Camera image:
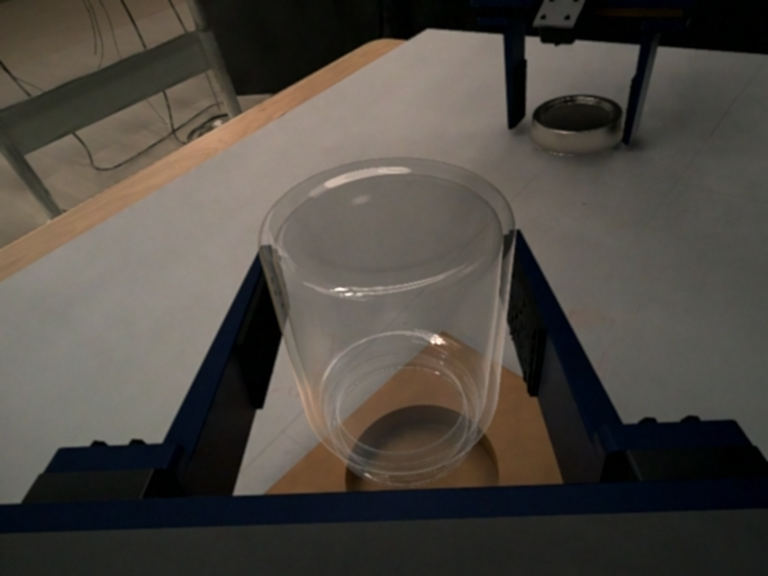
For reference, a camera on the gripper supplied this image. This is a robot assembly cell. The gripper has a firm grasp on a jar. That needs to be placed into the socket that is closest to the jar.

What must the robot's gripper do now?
Tilt the jar's tail end 5 degrees to the left, pivoting on its leading end. Shift the jar 2.3 mm to the right and 12.5 mm nearer to the camera. Then slide it straight in.
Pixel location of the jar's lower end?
[402, 420]
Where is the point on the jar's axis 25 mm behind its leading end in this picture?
[399, 382]
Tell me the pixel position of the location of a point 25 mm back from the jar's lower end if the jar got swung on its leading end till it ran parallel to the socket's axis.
[394, 384]
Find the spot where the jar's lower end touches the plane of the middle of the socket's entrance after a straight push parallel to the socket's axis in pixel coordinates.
[409, 445]
